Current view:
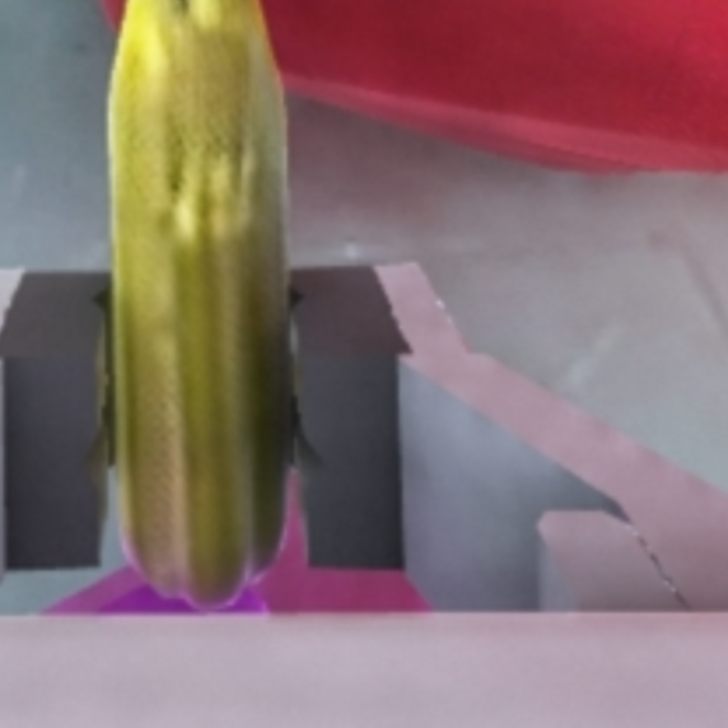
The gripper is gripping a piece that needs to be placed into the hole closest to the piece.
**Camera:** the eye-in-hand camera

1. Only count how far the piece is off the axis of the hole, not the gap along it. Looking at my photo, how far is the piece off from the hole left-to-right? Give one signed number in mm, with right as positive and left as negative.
+4.1 mm
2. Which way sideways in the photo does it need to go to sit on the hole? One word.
left
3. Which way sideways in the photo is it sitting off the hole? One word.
right
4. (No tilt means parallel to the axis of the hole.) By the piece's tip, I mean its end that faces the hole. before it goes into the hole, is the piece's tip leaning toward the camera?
no
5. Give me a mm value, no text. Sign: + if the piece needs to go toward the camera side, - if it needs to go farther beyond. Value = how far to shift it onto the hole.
-6.6
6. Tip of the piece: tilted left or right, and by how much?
Left by 4°
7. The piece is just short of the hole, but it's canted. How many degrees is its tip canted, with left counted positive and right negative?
+4°
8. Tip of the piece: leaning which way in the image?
Left
